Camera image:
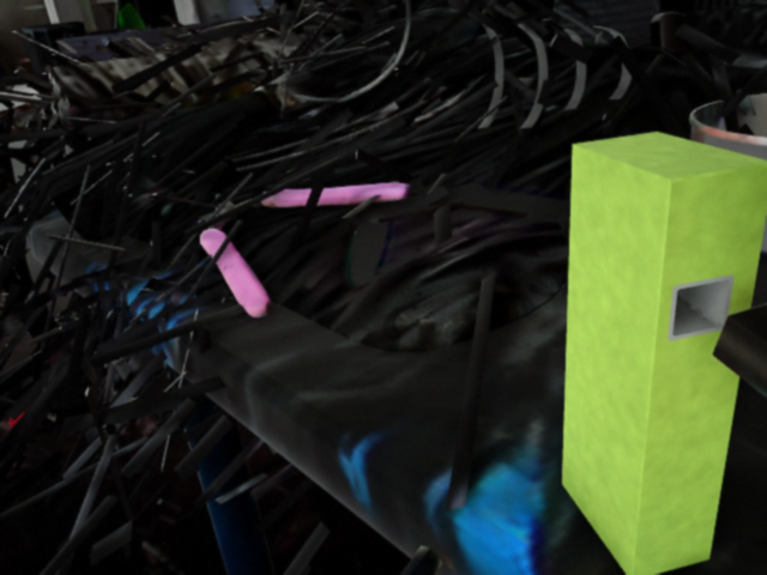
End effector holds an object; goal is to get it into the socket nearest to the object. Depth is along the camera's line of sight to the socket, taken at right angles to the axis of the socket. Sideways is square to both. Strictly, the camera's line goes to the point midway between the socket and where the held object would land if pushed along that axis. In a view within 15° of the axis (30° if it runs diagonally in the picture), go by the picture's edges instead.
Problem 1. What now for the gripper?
Tilt the object's back end 4.3° toward the top of the picture and 14.6° toward the viewer, pivoting on its leading end. Turn it 2.1° anticlockwise, as seen from its back end. Shift the object 0.6 mm toward the bottom of the picture and 3.5 mm away from the viewer. Then slide it straight in.
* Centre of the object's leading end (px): (739, 328)
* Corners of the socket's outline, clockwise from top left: (677, 289), (729, 279), (722, 326), (672, 336)
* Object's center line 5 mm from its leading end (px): (761, 344)
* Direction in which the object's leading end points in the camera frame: [-0.38, -0.53, 0.75]
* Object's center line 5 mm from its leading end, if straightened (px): (759, 340)
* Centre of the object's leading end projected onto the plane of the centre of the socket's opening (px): (691, 299)
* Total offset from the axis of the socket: 3.5 mm
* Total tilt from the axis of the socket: 15.2°
